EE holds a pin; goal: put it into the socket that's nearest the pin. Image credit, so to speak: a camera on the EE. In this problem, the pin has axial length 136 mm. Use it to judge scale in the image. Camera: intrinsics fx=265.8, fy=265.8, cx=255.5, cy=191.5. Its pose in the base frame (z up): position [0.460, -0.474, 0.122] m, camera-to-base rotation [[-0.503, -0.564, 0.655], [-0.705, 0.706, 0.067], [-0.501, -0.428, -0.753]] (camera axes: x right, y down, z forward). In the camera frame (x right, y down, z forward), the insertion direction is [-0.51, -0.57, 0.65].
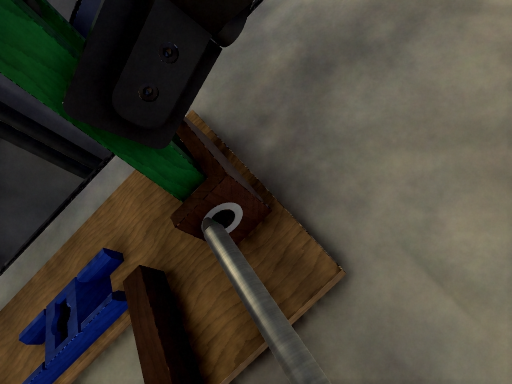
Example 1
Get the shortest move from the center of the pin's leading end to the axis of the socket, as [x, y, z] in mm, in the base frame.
[0.1, -3.0, -9.5]

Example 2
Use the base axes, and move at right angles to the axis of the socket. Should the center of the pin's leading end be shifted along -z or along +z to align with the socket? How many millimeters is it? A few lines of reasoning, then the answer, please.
Move right ≈ 6.0 mm, along [0.00, -0.94, -0.33]
Move farther from the camera ≈ 8.0 mm, along [0.01, 0.33, -0.94]
z: 6.0 × -0.33 + 8.0 × -0.94 = -9.5 mm
Answer: -z, 9.5 mm

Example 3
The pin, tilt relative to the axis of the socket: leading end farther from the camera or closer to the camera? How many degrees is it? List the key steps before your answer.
Leading end at (206, 220)
50 mm back along its center line: (270, 320)
If it were straight, that would be at (267, 321)
The difference has a component of 0.3 px farther from the camera
At about 1.08 px/mm, that's 0.3 / 1.08 = 0.3 mm
Its tail end leans asin(0.3 / 50) = 0° that way
Answer: 0°

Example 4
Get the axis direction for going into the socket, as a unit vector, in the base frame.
[1.00, 0.00, 0.01]

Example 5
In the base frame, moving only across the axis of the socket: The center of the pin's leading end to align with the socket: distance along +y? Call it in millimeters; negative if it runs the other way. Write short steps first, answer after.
Move right ≈ 6.0 mm, along [0.00, -0.94, -0.33]
Move farther from the camera ≈ 8.0 mm, along [0.01, 0.33, -0.94]
y: 6.0 × -0.94 + 8.0 × 0.33 = -3.0 mm
Answer: -3.0

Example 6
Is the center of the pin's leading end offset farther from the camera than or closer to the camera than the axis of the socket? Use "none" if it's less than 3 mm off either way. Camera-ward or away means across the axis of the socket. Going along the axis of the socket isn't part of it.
Closer
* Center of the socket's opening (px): (222, 220)
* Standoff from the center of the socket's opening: 1.6 mm
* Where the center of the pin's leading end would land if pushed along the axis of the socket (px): (204, 217)
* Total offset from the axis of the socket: 10.0 mm
